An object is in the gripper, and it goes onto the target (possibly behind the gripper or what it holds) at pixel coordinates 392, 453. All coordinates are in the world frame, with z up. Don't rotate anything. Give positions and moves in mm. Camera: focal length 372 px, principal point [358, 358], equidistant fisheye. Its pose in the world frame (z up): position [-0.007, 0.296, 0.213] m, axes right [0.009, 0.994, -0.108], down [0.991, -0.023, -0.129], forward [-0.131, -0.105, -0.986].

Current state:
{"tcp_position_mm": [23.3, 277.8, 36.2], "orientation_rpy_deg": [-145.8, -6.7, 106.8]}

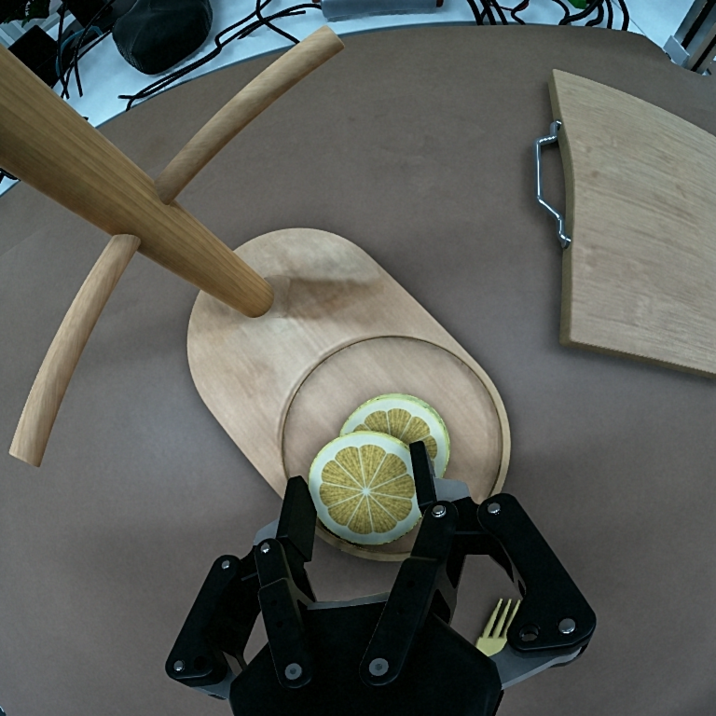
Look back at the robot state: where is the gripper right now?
[23.3, 277.8, 36.2]

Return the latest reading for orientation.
[-145.8, -6.7, 106.8]

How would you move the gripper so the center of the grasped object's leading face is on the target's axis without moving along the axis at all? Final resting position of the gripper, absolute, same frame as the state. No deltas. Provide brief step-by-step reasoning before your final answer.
Now at [23.3, 277.8, 36.2]
Move by [-15.8, 11.7, 0.0]
x: 23.3 - 15.8 = 7.5
y: 277.8 + 11.7 = 289.5
z: 36.2 + 0.0 = 36.2
So: [7.5, 289.5, 36.2]
